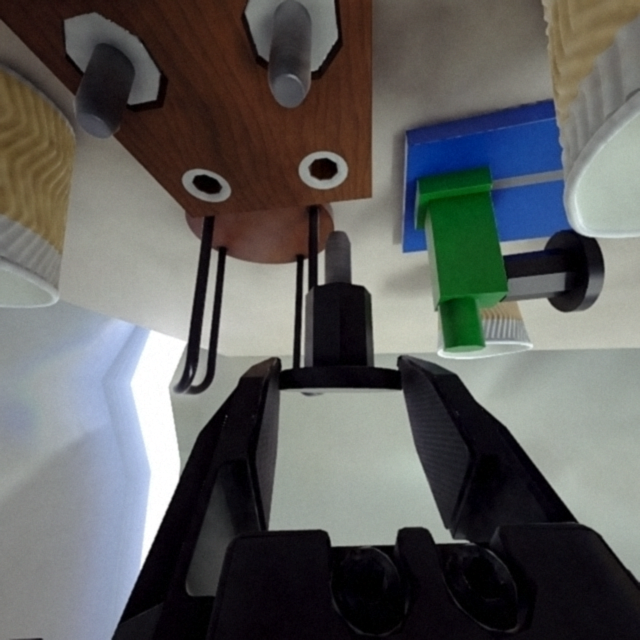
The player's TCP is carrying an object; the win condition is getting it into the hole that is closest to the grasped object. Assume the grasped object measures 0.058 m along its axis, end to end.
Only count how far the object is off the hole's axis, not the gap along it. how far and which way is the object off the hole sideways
5 mm right

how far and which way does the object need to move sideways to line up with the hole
5 mm left

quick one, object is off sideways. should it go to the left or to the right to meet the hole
to the left
